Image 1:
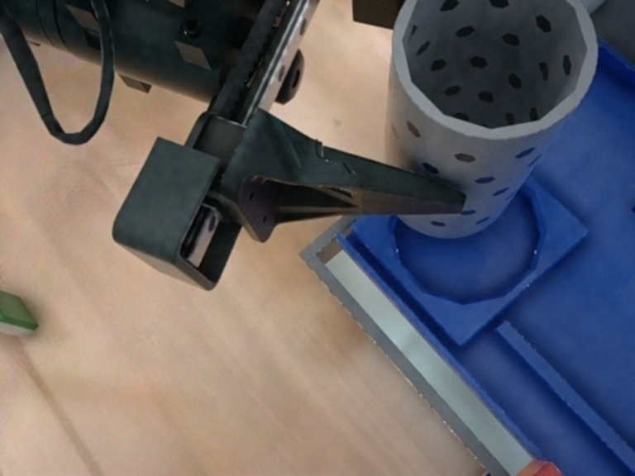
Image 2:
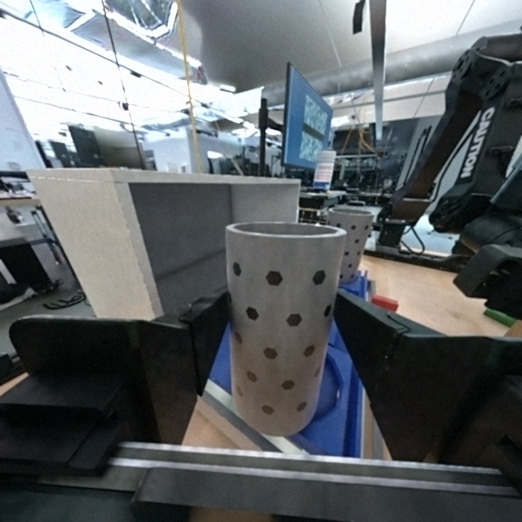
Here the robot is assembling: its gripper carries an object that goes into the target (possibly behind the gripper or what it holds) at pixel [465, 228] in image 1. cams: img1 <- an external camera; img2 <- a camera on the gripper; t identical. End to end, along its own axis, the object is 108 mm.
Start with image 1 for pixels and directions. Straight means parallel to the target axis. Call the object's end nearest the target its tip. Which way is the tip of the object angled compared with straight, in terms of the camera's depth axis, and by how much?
Away from the camera, 2°
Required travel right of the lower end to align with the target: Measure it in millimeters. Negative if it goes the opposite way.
8.5
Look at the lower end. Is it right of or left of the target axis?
Left
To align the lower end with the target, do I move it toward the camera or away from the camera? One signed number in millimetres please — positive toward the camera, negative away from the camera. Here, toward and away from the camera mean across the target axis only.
22.8
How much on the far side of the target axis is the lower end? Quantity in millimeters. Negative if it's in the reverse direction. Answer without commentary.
22.8
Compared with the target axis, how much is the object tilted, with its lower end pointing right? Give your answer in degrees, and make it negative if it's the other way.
-7
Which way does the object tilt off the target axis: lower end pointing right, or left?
Left
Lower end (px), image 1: x=446, y=174
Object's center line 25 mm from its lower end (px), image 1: x=454, y=153
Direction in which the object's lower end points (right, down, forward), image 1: [0.06, 0.25, 0.97]
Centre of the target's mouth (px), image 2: x=297, y=369
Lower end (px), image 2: x=274, y=384
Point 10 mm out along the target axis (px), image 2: x=298, y=361
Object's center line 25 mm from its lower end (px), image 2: x=275, y=355
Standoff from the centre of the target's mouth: 5.6 mm
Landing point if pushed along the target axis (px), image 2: x=273, y=388
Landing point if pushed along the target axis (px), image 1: x=446, y=179
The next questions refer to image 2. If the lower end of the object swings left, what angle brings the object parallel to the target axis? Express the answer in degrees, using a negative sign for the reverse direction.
2
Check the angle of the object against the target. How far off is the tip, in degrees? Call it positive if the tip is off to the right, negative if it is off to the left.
+2°
